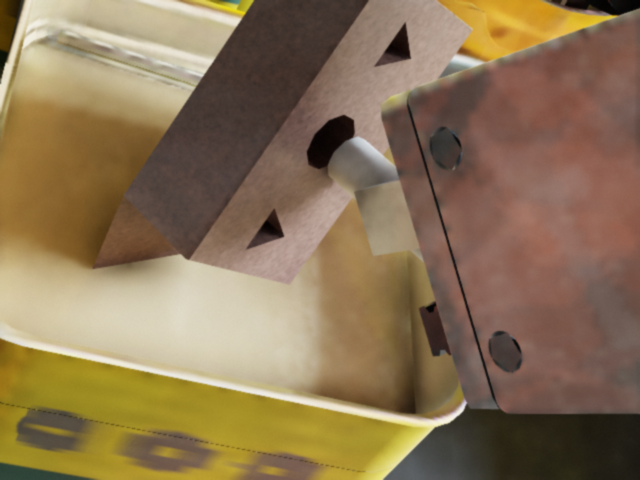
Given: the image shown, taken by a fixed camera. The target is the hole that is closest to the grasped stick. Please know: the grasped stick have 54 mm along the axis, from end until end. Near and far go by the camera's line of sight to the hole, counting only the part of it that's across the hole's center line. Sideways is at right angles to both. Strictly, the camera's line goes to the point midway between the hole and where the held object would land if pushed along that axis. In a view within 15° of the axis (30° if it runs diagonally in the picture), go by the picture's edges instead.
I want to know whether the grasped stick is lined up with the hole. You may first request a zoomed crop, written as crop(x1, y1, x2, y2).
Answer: crop(270, 90, 410, 230)
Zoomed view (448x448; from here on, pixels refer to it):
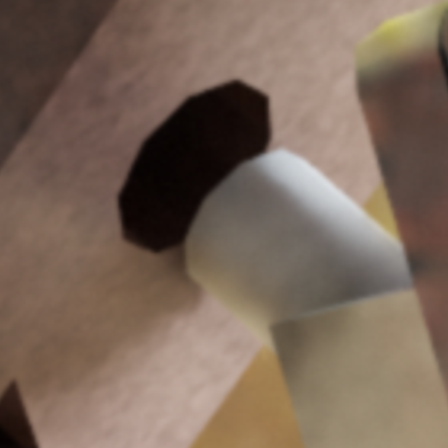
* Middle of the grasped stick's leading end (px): (246, 217)
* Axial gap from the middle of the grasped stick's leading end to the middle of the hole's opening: 0.7 mm
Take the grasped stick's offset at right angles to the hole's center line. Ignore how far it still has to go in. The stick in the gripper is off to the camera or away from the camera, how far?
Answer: Away from the camera, 8.7 mm.
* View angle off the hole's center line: 57°
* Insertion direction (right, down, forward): [-0.64, -0.58, 0.51]
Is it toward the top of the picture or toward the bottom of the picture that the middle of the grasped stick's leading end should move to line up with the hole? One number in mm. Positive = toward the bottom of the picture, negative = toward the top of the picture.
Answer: -0.4
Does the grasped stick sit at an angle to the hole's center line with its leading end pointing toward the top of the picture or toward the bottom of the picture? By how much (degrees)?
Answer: Up, 1°
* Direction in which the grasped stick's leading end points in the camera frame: [-0.62, -0.60, 0.51]
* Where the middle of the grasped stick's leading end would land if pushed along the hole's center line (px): (240, 212)
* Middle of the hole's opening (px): (195, 167)
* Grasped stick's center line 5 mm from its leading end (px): (288, 254)
